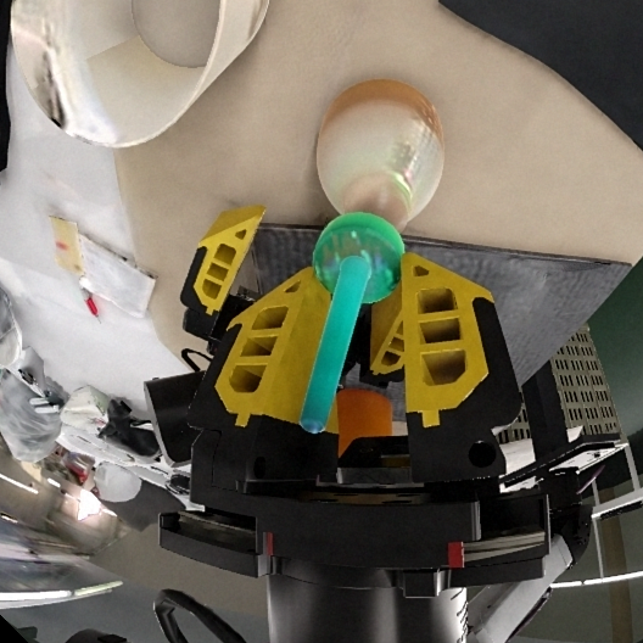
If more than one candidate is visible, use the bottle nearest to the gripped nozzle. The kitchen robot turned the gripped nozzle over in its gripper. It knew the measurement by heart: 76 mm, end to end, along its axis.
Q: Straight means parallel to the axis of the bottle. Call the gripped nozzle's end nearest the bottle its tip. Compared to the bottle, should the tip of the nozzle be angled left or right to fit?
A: Left.
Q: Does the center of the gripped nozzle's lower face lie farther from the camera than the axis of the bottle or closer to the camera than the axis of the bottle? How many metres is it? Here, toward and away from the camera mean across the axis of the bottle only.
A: farther, 0.007 m
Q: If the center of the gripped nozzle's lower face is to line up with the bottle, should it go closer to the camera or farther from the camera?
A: closer
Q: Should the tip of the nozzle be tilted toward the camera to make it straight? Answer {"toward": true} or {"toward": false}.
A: {"toward": true}
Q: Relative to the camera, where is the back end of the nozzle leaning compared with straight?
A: Toward the camera
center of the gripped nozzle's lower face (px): (361, 251)
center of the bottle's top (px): (376, 217)
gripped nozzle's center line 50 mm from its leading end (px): (331, 346)
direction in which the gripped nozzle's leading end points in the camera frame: [0.11, -0.50, 0.86]
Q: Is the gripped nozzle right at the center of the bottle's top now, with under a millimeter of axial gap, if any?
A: no
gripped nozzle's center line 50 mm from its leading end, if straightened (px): (350, 371)
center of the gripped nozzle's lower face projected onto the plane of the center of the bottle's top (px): (363, 230)
